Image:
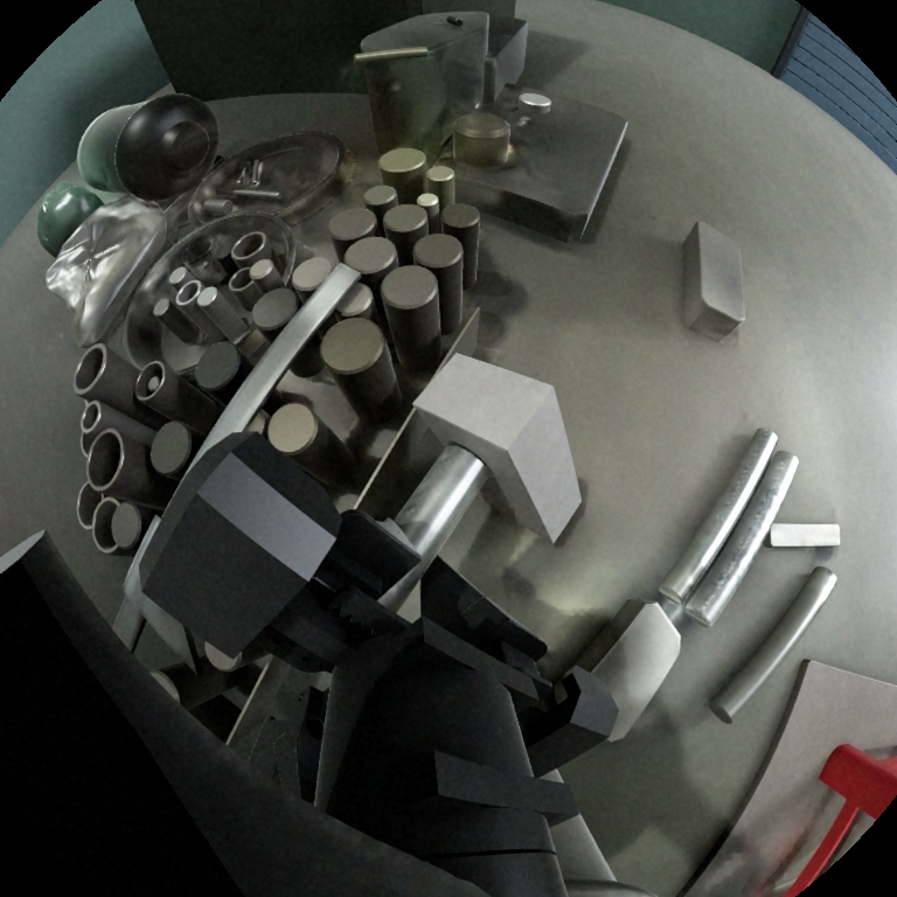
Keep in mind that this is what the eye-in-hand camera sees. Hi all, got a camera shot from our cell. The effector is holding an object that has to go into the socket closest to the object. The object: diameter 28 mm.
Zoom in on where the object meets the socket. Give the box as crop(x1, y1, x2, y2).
crop(360, 400, 540, 580)
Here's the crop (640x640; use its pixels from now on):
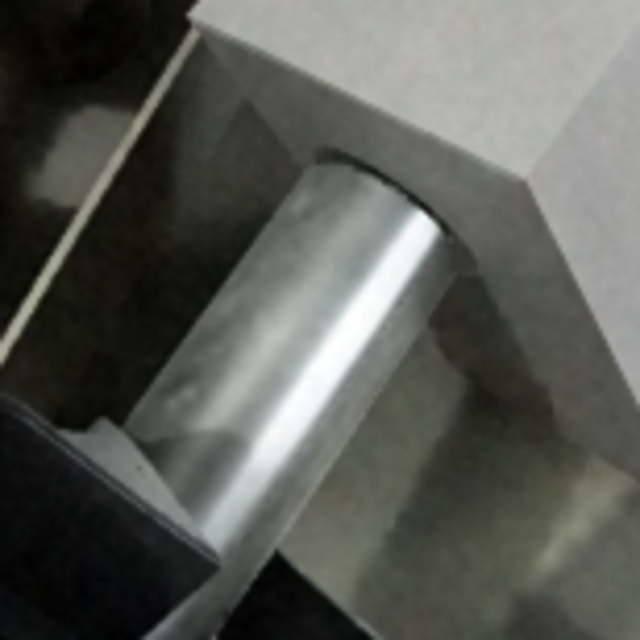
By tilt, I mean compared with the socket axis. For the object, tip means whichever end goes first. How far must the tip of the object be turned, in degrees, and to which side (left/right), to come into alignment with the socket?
3.2 degrees, right
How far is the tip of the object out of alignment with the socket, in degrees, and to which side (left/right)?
3.2 degrees, left
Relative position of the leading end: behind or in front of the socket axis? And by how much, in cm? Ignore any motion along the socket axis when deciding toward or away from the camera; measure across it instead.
Can't tell exactly from this view: probably between 0.60 cm in front and 0.70 cm behind. A closer look or another angle would help.
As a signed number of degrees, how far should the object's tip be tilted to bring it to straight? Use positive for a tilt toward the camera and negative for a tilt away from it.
+8.4°
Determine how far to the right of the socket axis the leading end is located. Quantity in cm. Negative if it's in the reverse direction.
-0.07
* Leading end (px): [385, 217]
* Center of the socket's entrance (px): [394, 212]
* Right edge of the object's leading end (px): [459, 268]
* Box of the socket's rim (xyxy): [312, 145, 479, 275]
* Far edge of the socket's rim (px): [381, 229]
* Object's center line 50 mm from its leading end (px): [201, 483]
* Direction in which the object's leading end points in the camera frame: [0.54, -0.76, 0.35]
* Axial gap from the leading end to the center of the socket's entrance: 0.24 cm
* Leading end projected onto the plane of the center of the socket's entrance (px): [394, 205]
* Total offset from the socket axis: 0.35 cm
